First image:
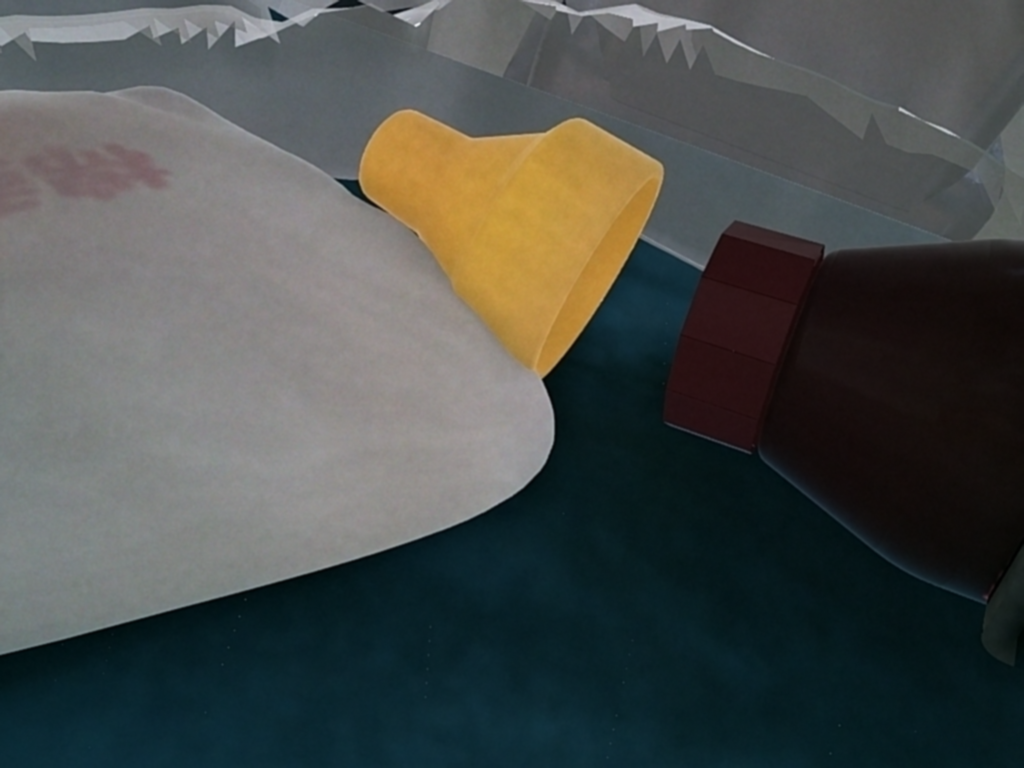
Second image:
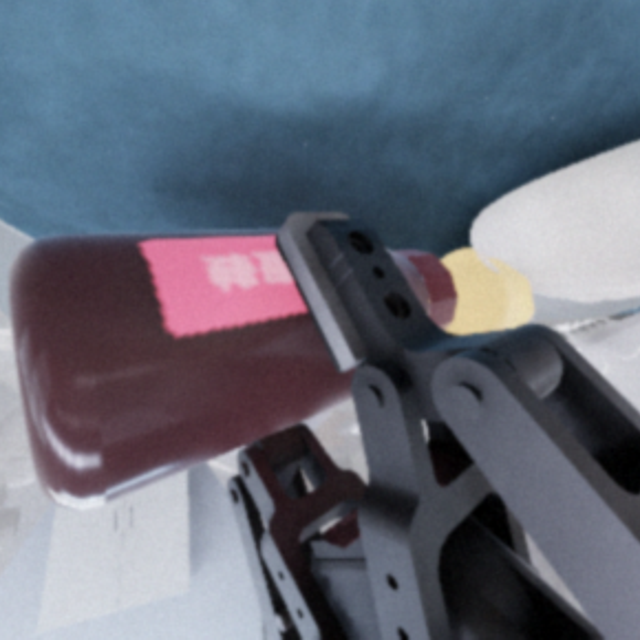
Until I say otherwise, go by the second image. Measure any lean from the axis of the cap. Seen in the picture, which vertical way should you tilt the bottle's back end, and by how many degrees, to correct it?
Up, 13°
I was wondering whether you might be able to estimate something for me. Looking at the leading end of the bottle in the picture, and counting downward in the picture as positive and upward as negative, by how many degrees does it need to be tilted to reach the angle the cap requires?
+13°
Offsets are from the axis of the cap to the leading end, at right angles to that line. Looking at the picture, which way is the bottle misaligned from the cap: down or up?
Down
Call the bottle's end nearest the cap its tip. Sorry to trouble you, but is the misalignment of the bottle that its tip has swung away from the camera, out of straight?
Yes
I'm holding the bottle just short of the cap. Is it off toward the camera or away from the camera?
It's off away from the camera.
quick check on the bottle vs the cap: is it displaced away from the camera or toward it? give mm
away from the camera, 7 mm
